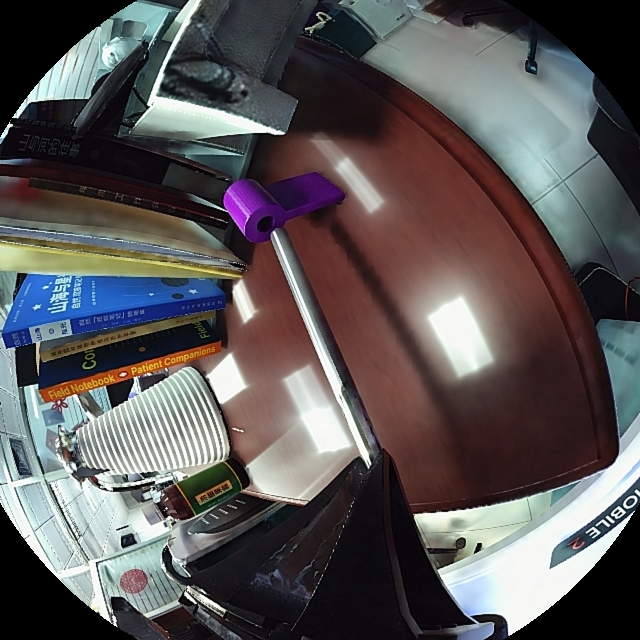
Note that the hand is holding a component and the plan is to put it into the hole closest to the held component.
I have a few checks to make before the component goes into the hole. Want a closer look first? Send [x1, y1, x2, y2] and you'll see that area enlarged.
[220, 180, 320, 280]
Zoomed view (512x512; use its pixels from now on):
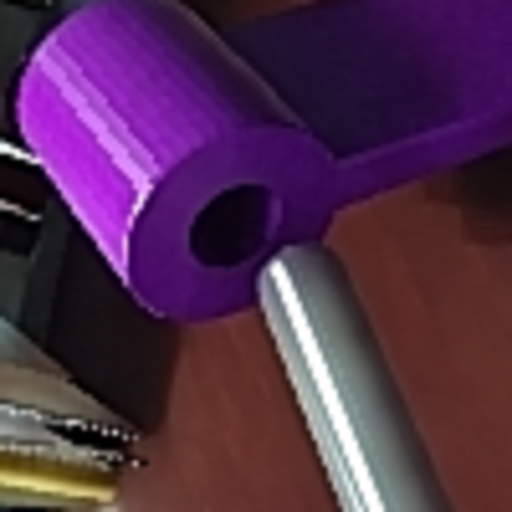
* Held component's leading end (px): (295, 262)
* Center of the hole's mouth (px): (235, 226)
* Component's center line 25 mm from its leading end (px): (370, 439)
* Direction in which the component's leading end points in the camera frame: [-0.38, -0.88, 0.30]
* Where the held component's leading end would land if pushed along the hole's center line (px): (276, 241)
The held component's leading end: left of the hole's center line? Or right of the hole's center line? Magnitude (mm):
Right, 2 mm
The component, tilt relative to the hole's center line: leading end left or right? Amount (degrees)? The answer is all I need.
Right, 13°
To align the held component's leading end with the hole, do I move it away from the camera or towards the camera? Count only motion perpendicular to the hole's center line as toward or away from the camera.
Towards
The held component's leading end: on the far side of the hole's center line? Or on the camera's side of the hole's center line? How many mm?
Far side, 6 mm
